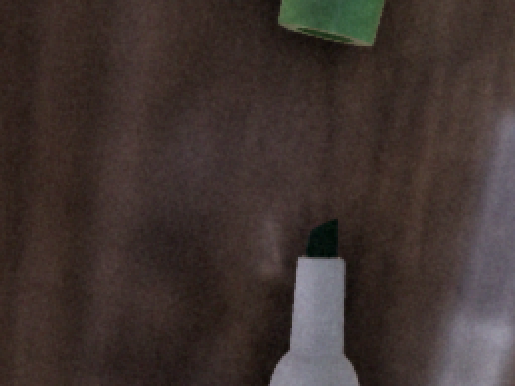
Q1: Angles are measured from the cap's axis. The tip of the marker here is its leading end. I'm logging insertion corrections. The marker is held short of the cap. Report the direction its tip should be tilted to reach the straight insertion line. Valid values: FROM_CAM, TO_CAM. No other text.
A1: TO_CAM
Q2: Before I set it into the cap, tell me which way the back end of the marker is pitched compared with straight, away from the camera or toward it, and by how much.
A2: Toward the camera by 7.4°
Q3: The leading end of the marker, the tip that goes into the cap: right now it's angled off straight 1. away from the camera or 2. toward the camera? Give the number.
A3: 1
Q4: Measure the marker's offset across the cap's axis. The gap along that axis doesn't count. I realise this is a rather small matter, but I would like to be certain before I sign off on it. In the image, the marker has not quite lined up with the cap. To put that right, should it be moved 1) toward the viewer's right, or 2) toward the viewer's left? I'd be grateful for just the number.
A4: 2
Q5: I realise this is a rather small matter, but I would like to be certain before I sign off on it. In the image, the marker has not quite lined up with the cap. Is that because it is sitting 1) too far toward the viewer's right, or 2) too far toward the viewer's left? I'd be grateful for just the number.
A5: 1
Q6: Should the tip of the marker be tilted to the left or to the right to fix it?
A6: The tip should be tilted to the right.
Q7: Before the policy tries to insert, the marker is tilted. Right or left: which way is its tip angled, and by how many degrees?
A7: Left, 9.9 degrees
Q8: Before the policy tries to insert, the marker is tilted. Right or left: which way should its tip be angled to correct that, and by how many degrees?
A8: Right, 9.9 degrees
